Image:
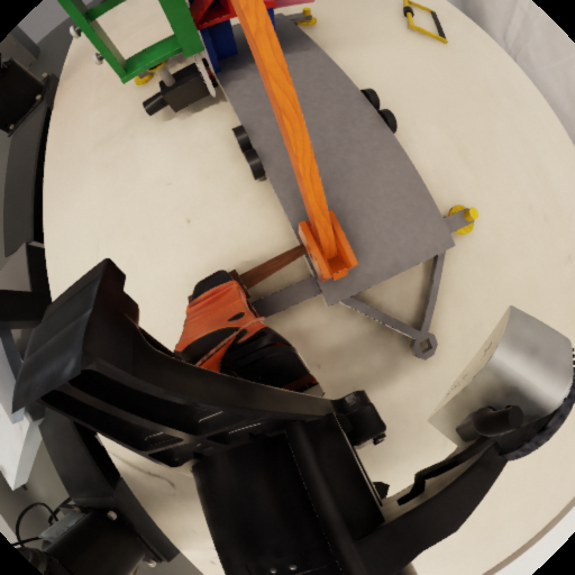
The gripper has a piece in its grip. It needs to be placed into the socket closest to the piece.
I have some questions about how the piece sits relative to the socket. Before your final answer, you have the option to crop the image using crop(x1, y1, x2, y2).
crop(220, 190, 340, 310)
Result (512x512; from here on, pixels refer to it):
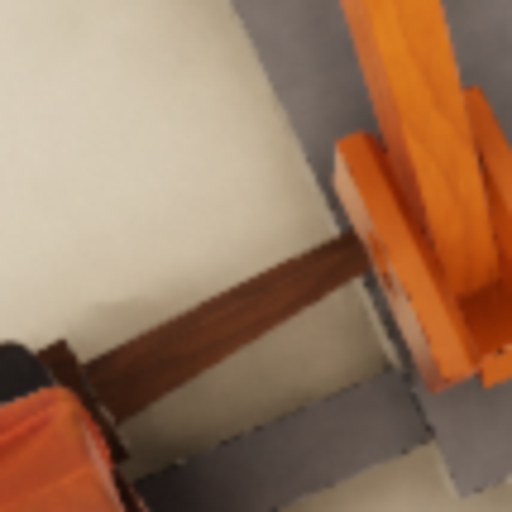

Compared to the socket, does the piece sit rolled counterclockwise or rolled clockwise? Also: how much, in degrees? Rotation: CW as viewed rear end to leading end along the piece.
Hard to tell from this view: somewhere between 34 deg clockwise and 18 deg counterclockwise. A closer look or another angle would help.

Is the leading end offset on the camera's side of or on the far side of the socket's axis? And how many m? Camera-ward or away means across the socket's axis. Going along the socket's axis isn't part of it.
Unclear from this view: probably between 0.0020 m to the camera's side and 0.0200 m to the far side. I'd look again from closer, or from another side.

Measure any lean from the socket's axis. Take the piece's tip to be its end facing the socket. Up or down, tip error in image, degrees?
Up 5°

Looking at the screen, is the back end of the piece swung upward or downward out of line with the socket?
downward

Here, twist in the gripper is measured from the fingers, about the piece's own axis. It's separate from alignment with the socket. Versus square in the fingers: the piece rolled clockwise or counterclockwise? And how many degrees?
Unclear from this view: probably between 24 deg clockwise and 28 deg counterclockwise. A closer look or another angle would help.

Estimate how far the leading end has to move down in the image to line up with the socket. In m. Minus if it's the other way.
+0.0026

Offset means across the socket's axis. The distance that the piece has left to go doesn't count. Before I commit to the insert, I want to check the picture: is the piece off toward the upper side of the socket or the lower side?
It's off toward the upper side in the picture.
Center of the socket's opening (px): (381, 261)
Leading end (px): (362, 247)
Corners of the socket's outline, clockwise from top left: (366, 226), (380, 247), (396, 295), (382, 273)
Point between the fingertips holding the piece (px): (12, 435)
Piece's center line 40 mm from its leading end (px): (97, 396)
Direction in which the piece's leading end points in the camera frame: [0.87, -0.49, 0.06]
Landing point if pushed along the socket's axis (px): (370, 244)
